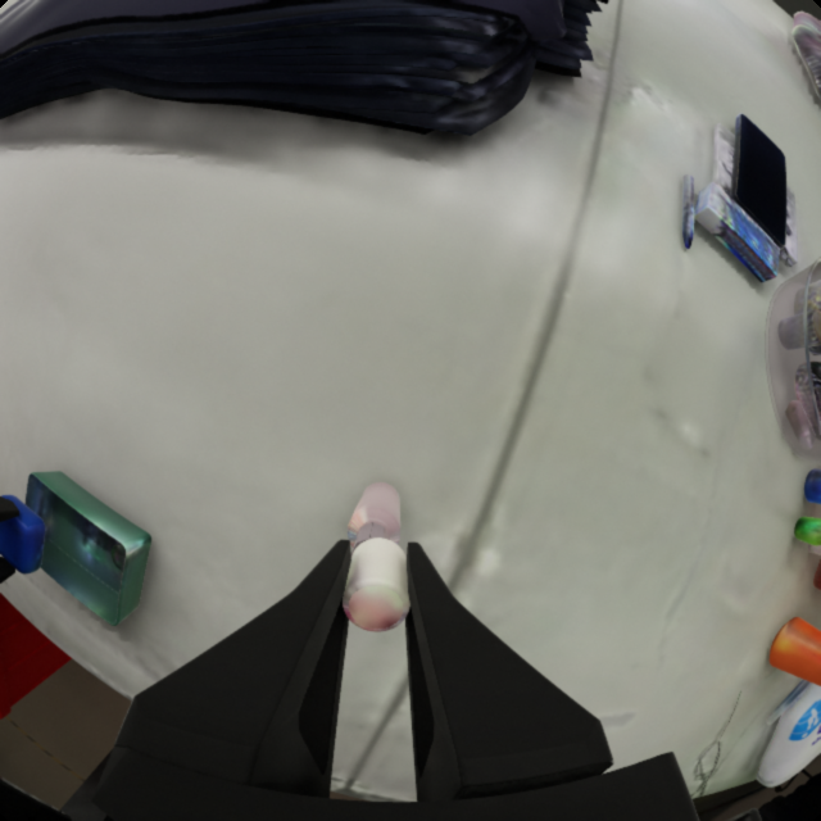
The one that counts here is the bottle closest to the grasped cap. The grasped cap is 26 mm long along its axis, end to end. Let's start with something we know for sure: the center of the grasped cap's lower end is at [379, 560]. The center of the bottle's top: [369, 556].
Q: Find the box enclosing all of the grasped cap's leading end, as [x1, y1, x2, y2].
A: [351, 536, 406, 584]
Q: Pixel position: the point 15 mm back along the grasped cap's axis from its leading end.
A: [377, 585]
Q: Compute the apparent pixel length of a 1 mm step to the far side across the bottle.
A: 2.7
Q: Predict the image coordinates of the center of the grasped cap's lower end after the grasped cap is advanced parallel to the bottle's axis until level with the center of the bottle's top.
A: [381, 545]
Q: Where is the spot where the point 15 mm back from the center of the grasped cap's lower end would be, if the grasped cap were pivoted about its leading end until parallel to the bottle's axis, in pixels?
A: [376, 579]
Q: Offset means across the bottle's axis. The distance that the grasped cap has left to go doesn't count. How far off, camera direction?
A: 5 mm too close to the camera.
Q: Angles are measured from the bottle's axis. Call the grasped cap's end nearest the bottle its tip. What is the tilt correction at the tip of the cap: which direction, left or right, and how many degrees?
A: Right, 2°
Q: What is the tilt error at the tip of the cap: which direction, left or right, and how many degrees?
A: Left, 2°
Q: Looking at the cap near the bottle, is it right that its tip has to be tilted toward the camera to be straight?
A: No
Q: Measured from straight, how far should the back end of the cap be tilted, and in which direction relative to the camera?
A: 7°, toward the camera
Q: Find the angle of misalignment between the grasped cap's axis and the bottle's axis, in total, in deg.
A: 8°
